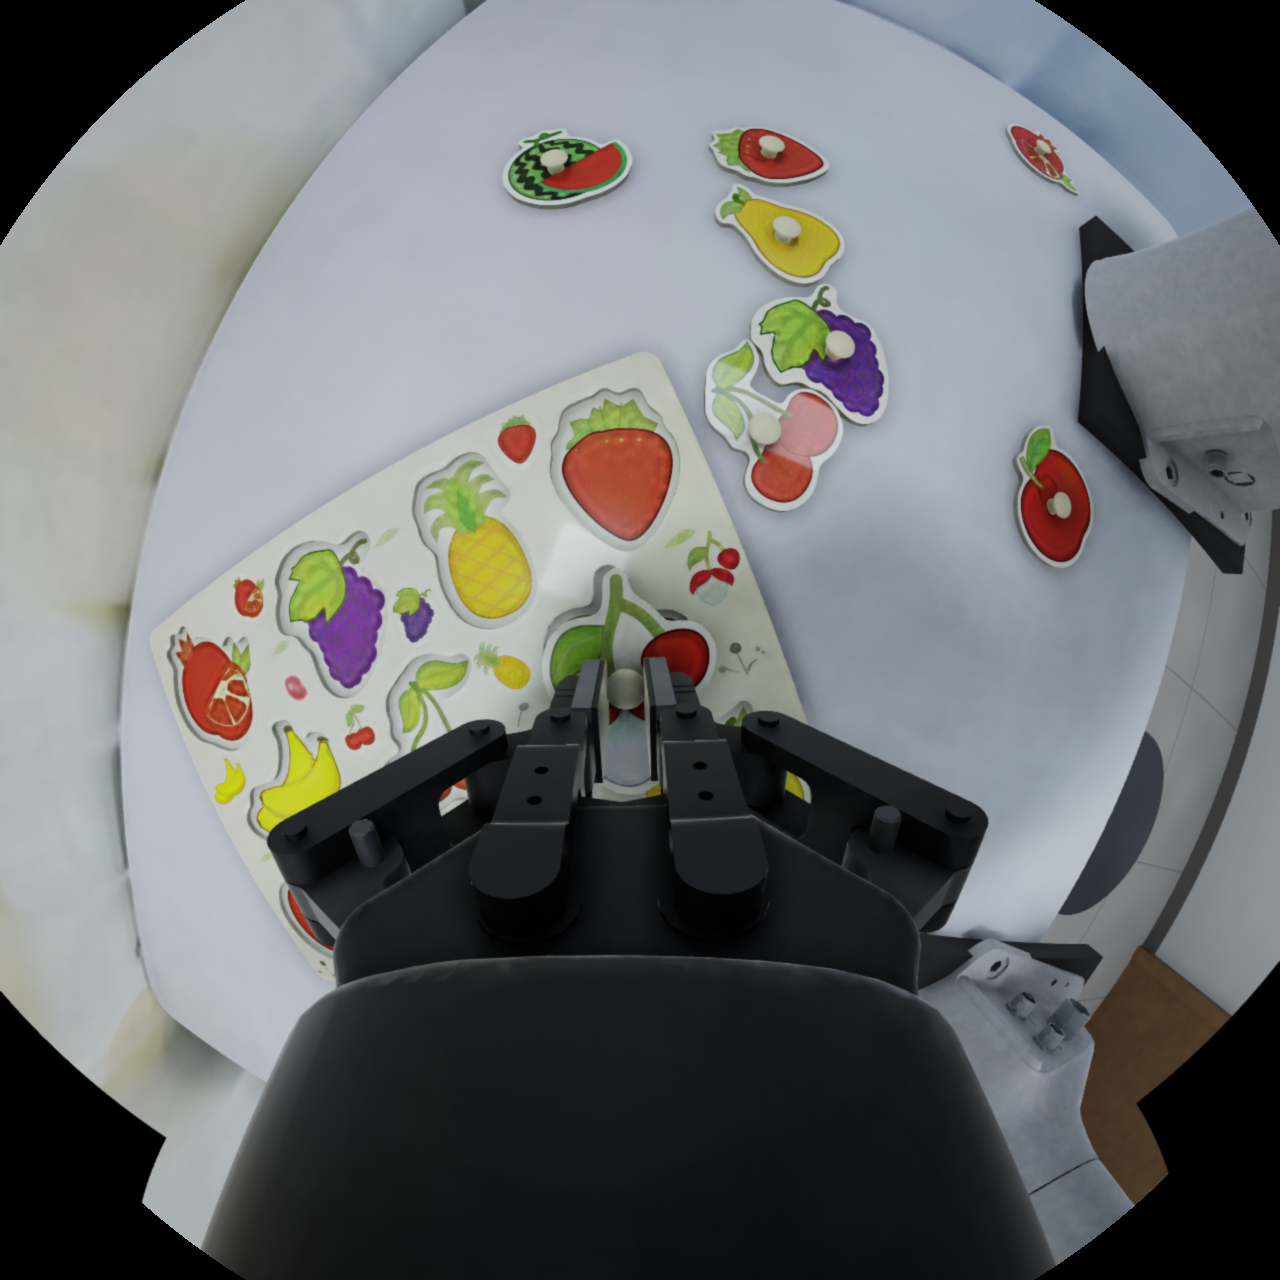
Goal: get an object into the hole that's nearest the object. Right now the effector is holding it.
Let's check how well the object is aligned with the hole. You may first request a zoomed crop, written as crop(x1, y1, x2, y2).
crop(460, 470, 890, 900)
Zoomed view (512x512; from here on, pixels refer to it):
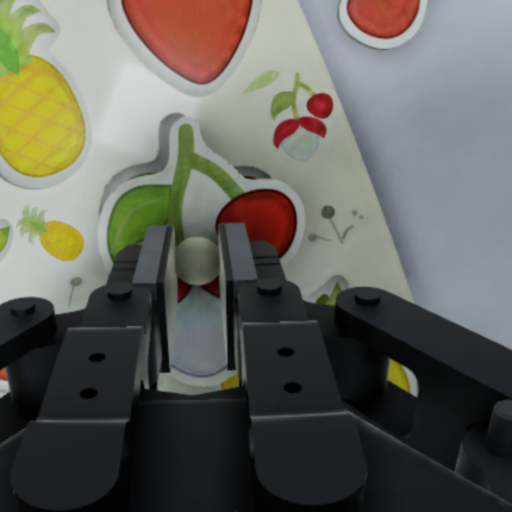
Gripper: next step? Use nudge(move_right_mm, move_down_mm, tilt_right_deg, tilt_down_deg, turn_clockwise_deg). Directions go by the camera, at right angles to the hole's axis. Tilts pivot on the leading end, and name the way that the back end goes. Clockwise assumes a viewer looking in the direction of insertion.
nudge(-3.9, -0.8, 0, -6, 0)
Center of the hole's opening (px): (182,240)
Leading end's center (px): (192,258)
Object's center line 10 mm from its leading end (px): (192,270)
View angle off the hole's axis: 10 deg
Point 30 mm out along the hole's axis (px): (178,258)
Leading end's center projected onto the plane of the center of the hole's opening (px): (194,242)
